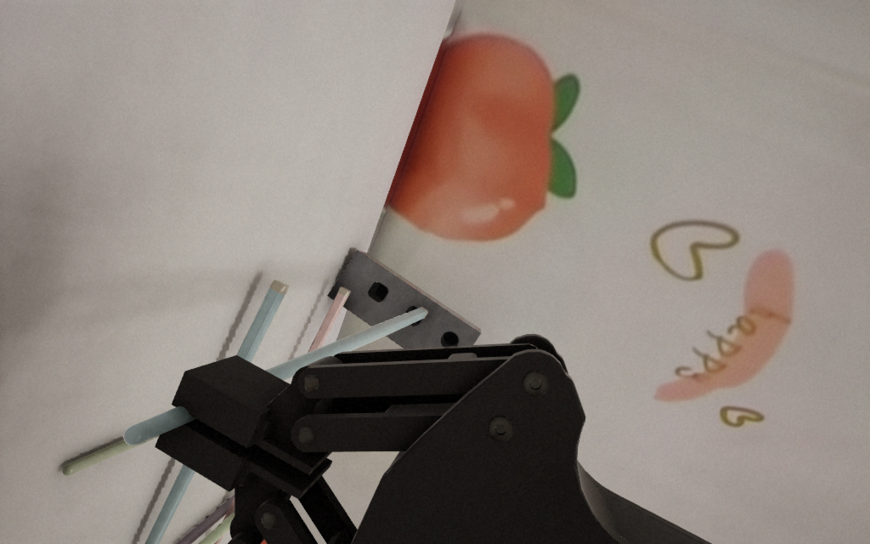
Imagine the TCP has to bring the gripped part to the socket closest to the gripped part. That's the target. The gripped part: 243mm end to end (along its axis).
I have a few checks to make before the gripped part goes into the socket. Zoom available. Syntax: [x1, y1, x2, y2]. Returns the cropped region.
[370, 260, 470, 360]
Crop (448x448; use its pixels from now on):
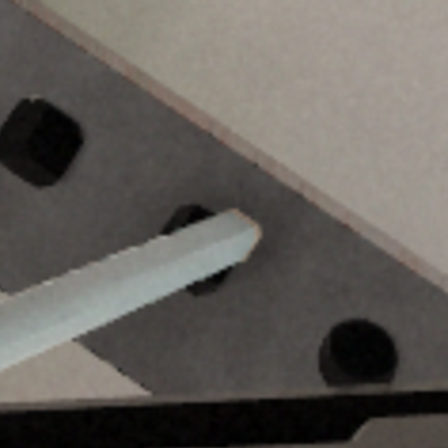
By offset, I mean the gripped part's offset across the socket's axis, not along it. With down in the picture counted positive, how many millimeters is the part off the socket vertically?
-2.9 mm
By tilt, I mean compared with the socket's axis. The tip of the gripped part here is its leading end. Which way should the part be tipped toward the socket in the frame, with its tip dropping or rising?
dropping
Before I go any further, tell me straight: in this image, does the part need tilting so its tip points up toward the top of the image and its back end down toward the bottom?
No
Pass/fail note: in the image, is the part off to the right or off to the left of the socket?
Off to the right
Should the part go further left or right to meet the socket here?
left
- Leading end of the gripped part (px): [236, 234]
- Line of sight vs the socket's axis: 8 degrees
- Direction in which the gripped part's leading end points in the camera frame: [0.19, -0.01, 0.98]
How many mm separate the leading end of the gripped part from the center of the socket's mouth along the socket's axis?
Hard to tell when looking along the axis: roughly 0 to 22 mm. A side view would help.
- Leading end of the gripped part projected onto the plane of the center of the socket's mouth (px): [241, 232]
